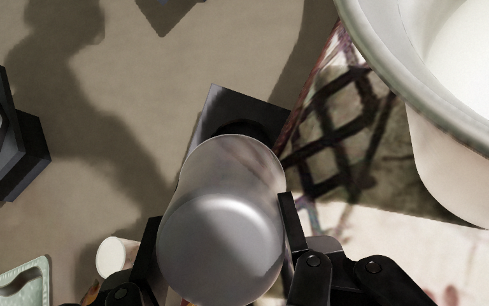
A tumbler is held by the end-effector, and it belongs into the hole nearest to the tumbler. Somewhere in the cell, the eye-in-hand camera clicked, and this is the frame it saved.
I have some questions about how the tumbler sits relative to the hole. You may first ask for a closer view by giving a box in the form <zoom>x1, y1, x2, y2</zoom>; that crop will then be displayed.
<zoom>120, 96, 330, 306</zoom>
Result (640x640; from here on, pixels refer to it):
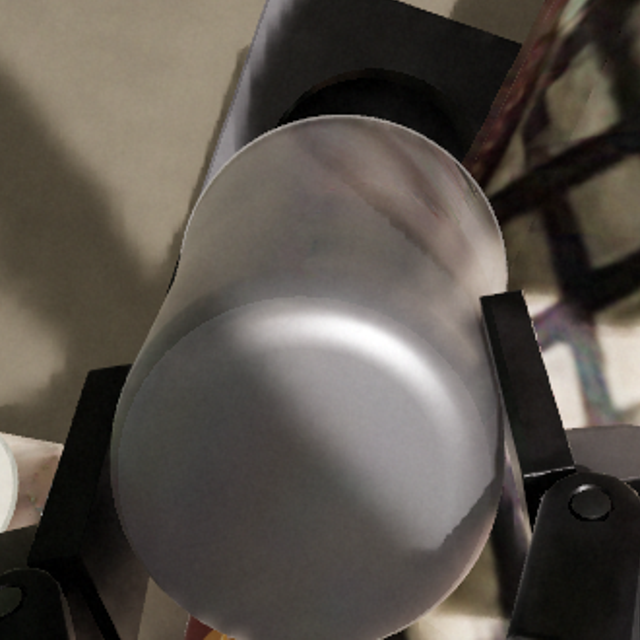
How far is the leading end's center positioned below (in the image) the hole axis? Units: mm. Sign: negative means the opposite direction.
22.3
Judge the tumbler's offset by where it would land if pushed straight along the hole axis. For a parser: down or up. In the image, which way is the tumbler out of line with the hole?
down
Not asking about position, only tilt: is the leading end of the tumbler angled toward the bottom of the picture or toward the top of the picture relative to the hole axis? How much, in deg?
8 degrees up
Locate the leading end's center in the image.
(343,277)
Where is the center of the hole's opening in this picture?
(374,181)
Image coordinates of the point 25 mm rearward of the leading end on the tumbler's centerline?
(337,306)
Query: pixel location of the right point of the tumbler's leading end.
(506,280)
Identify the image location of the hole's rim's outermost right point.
(485,181)
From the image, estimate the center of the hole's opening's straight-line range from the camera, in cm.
34.8 cm
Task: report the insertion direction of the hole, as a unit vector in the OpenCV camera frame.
[-0.08, 0.00, 1.00]
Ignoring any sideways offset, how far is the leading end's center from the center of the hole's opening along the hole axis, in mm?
Hard to tell from nearly end-on: roughly 106 to 142 mm. A side view would settle it.
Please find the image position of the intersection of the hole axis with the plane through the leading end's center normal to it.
(411,182)
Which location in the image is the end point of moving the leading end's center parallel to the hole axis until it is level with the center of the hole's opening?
(328,245)
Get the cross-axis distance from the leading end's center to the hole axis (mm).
27.5
